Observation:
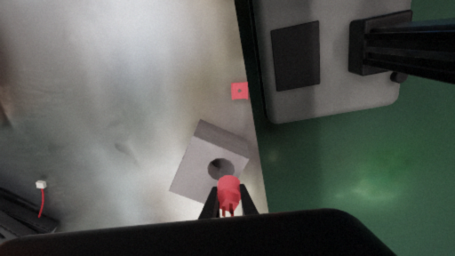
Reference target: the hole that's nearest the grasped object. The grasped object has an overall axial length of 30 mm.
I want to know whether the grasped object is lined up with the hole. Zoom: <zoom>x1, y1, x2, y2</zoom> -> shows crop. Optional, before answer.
<zoom>160, 150, 260, 250</zoom>
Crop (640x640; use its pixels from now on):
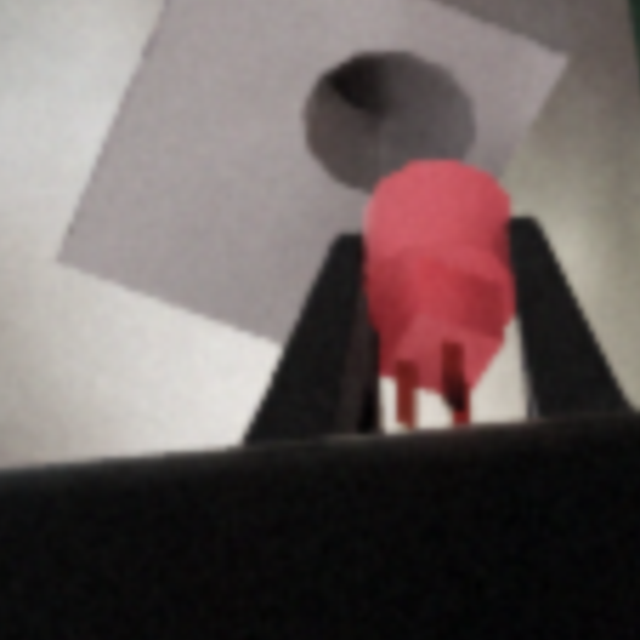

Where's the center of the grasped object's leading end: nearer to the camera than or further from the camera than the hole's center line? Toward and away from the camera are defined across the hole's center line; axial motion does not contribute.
Further
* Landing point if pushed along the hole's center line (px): (440, 148)
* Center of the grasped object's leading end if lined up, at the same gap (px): (383, 188)
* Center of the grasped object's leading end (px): (439, 212)
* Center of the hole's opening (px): (389, 125)
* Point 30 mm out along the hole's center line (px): (374, 295)

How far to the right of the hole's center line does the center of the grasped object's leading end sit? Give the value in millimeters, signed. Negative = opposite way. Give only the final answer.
7

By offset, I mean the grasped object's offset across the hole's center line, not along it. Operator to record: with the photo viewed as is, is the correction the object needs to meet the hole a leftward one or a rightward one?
Leftward
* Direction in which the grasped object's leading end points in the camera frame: [-0.01, -0.46, 0.89]
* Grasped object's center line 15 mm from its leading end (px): (440, 310)
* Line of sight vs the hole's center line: 35°
